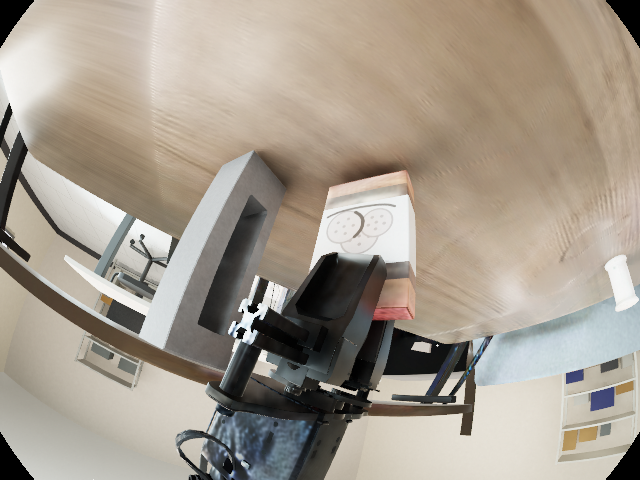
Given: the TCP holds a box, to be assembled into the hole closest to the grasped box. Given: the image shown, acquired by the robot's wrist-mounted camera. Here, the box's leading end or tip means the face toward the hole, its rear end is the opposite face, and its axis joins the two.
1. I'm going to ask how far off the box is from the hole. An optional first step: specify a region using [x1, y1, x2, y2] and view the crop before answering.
[200, 80, 510, 390]
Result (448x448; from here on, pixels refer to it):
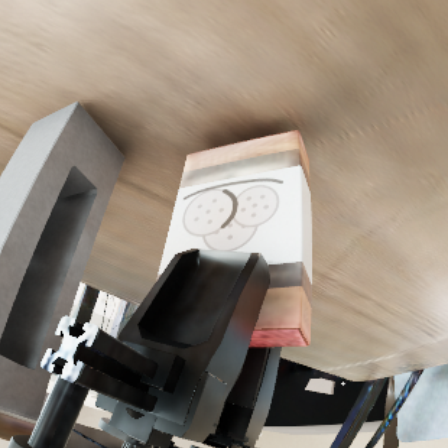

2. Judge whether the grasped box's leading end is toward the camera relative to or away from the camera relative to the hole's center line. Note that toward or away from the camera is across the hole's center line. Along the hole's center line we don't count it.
Away

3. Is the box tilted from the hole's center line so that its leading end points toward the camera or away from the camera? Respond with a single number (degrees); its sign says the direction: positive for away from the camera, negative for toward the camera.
-1

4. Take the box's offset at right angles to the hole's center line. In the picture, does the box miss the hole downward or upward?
It misses upward in the picture.

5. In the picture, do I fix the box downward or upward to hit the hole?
Fix it downward in the picture.

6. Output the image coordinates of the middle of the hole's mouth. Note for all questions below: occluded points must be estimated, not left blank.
(52, 259)

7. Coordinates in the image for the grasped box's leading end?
(179, 239)

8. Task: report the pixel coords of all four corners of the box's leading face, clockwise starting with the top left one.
(187, 152), (203, 177), (168, 346), (143, 329)

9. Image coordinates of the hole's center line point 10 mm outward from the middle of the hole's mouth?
(71, 257)

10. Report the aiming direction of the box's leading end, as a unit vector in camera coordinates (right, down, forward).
[-0.86, 0.12, 0.49]

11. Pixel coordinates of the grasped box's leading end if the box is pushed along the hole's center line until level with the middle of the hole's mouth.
(107, 249)

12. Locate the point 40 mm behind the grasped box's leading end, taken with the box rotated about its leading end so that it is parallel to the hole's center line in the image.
(287, 224)
